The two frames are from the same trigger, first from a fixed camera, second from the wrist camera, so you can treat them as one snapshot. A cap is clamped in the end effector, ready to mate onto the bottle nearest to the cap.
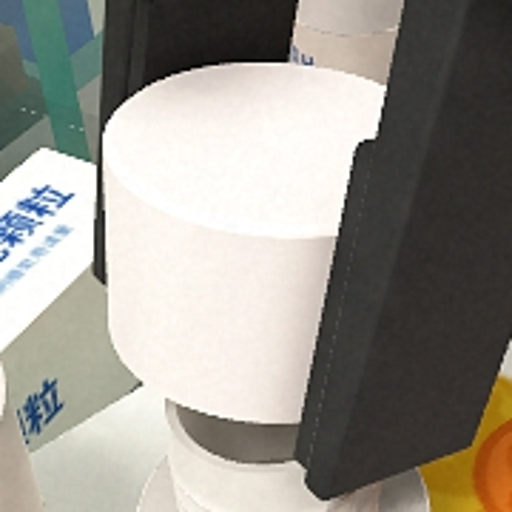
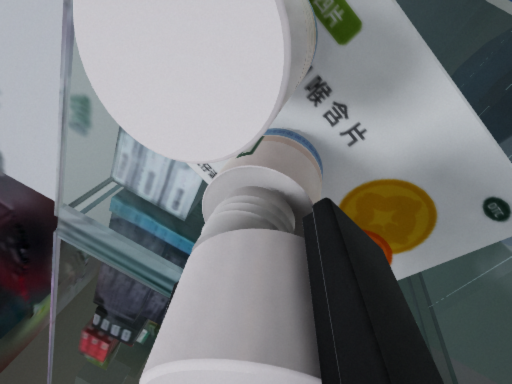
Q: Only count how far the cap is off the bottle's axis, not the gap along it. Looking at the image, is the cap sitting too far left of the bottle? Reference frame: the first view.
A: No

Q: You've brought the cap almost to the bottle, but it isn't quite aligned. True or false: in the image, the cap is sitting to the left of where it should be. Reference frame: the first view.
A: False

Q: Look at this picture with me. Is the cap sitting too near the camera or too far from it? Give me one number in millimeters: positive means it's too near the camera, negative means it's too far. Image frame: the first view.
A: -8.9 mm

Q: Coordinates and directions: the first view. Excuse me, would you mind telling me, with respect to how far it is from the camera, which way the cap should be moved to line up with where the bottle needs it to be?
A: Nearer the camera

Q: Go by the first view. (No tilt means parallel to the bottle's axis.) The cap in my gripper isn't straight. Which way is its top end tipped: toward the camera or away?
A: Away from the camera.

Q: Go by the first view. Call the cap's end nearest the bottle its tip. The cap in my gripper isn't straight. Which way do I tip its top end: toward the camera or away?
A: Toward the camera.

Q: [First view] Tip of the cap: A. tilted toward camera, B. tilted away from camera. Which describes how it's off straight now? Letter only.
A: A

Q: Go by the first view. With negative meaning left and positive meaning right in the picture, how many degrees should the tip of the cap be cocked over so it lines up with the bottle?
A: 7°

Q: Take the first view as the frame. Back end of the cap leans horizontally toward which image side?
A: Right
